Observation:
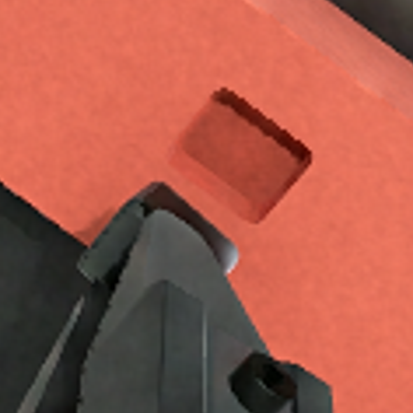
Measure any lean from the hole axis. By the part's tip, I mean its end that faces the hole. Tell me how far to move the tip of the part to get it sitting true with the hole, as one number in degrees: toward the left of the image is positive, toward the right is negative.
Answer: 11°
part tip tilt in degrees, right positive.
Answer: 11
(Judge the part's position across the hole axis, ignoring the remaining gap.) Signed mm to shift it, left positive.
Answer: -3.6 mm
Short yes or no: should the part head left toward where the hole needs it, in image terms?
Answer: No
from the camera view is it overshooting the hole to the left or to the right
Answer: to the left
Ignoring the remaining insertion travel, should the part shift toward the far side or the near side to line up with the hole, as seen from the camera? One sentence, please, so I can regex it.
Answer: It should shift toward the near side.
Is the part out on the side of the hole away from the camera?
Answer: Yes
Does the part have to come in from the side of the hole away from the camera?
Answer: Yes
